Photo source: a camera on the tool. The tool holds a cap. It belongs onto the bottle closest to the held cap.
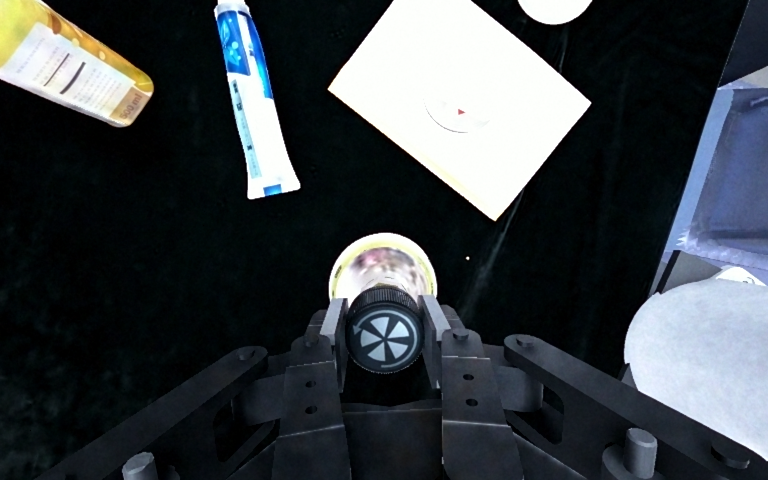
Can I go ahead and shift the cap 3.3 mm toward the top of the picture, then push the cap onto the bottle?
No. Swing the cap's tail end 14° toward the top of the picture, pivoting on its leading end. Then make that move, and slide it straight on.
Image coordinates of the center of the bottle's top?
(384, 306)
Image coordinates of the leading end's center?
(383, 319)
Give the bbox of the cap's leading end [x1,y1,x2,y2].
[347, 285, 420, 352]
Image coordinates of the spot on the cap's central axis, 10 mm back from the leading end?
(384, 331)
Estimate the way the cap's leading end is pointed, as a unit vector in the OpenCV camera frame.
[-0.02, -0.25, 0.97]
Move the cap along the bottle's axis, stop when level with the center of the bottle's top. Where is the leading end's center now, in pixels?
(383, 313)
